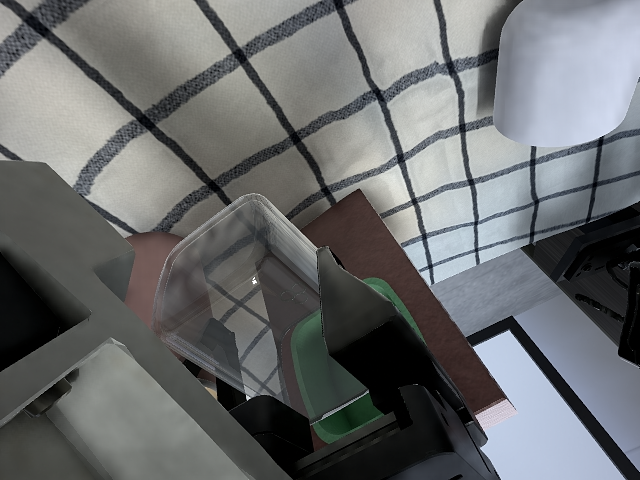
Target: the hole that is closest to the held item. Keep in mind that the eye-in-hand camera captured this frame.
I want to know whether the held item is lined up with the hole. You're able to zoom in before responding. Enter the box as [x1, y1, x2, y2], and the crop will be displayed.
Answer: [100, 120, 460, 480]
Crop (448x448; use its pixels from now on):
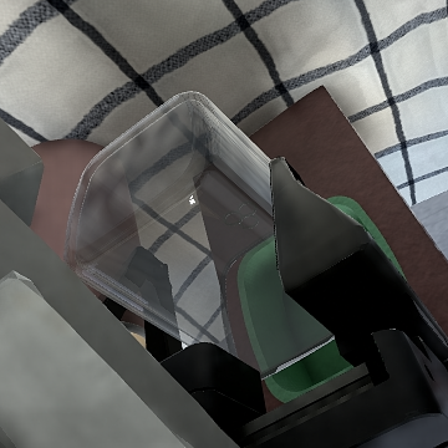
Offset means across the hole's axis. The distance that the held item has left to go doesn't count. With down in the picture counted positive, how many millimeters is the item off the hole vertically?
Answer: 5 mm
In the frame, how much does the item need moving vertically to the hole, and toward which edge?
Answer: 5 mm, toward the top edge
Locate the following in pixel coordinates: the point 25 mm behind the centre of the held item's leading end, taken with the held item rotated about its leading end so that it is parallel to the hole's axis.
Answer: (253, 272)
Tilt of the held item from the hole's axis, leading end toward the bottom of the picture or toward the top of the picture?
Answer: Down
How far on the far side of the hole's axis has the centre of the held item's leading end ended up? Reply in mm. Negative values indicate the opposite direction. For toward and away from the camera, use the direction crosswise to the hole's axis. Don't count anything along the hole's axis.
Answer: 9
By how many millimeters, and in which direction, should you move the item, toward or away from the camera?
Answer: 9 mm toward the camera
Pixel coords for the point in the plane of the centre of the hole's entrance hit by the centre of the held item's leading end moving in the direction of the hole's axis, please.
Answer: (295, 292)
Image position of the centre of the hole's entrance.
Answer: (314, 290)
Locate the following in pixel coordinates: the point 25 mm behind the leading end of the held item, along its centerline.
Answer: (252, 261)
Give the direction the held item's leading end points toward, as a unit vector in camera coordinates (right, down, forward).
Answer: [0.54, 0.61, 0.59]
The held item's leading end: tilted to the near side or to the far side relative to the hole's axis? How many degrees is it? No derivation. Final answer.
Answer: 7° to the near side
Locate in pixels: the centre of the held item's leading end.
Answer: (284, 287)
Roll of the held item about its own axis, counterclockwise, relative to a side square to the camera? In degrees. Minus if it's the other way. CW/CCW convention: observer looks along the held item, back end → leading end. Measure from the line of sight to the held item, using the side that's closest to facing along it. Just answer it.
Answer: -29
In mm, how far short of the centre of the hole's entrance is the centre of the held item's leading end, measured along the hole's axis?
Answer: 10 mm
